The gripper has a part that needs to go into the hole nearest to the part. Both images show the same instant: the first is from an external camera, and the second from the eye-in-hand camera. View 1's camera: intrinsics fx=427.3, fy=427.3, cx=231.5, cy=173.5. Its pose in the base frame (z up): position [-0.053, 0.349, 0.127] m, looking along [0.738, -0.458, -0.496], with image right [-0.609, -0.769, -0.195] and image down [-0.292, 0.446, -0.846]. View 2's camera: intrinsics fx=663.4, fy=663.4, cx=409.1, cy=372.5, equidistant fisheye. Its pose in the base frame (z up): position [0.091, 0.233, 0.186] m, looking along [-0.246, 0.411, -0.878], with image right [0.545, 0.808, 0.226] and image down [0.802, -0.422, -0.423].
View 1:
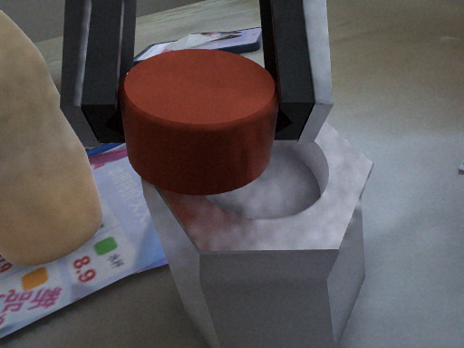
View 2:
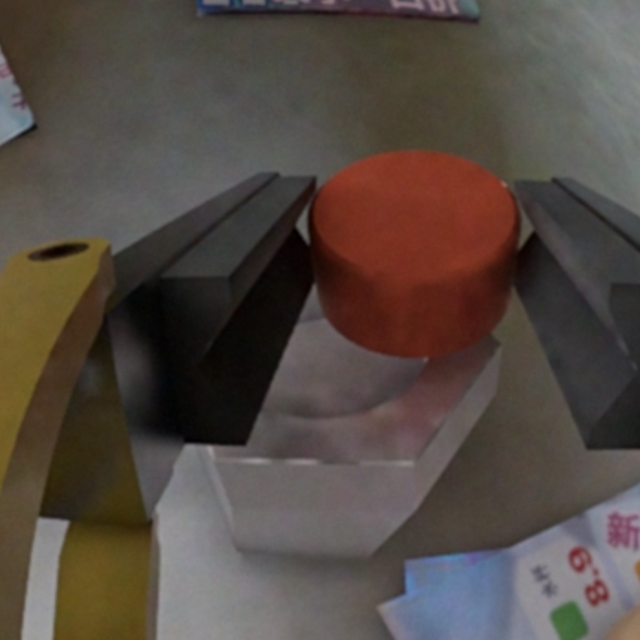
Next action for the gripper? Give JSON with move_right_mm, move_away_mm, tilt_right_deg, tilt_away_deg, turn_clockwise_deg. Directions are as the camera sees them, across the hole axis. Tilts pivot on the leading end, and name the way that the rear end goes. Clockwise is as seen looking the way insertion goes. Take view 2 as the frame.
{"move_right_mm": -18.7, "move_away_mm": -3.1, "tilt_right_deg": 1, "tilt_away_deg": 7, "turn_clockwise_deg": 0}
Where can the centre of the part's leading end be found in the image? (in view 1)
(200, 145)
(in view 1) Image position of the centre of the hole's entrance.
(259, 162)
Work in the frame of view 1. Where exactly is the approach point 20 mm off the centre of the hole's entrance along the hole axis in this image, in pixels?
(266, 112)
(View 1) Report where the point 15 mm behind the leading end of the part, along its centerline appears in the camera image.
(200, 98)
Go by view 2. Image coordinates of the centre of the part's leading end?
(414, 282)
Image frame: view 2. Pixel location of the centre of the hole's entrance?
(327, 341)
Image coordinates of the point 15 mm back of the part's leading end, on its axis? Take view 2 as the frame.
(414, 226)
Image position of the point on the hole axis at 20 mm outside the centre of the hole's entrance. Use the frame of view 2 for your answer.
(319, 265)
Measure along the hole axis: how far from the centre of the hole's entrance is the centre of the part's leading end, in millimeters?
12 mm
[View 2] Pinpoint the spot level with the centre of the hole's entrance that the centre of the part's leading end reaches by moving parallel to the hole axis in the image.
(414, 326)
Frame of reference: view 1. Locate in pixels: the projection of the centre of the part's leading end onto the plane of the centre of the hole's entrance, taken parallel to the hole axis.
(200, 174)
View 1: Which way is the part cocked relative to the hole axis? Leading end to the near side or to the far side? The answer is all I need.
Near side
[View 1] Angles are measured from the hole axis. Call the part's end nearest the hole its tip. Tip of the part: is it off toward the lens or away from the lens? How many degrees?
Toward the lens, 7°
